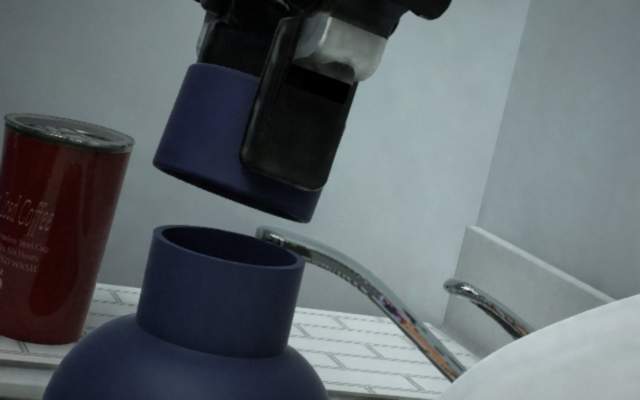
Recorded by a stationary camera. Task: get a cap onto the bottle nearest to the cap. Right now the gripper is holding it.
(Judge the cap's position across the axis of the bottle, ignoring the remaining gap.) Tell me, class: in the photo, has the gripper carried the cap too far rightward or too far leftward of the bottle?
It has carried it too far leftward.
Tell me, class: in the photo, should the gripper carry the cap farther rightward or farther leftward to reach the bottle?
It should carry it farther rightward.
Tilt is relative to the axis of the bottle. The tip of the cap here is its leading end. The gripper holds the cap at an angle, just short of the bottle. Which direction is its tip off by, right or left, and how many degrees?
Left, 8.6 degrees
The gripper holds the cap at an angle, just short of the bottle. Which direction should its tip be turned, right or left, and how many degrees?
Right, 8.6 degrees
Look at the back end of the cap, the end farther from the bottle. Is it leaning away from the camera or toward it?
Away
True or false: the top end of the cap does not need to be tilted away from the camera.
True
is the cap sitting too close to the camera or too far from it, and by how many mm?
too far from the camera, 23.9 mm
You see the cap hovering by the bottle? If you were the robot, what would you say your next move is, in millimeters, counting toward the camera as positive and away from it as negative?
+23.9 mm
